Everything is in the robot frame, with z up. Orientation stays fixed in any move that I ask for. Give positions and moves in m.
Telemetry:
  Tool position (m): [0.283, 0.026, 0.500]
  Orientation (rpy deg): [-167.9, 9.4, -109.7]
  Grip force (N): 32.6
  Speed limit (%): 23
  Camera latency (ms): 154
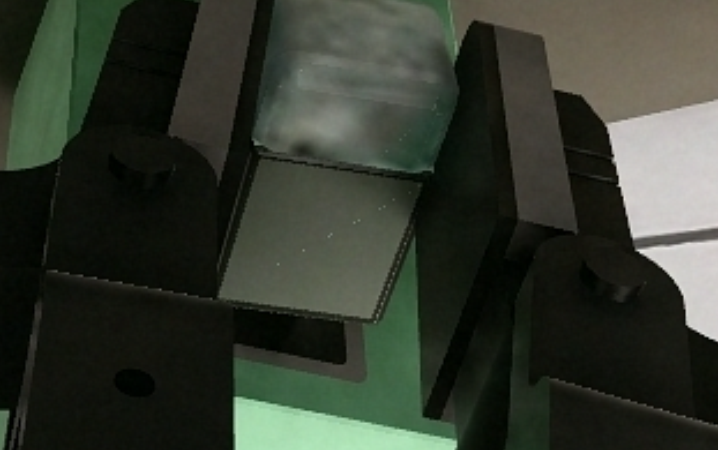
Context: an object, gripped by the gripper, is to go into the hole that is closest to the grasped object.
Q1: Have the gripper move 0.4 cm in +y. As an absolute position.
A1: [0.283, 0.030, 0.500]
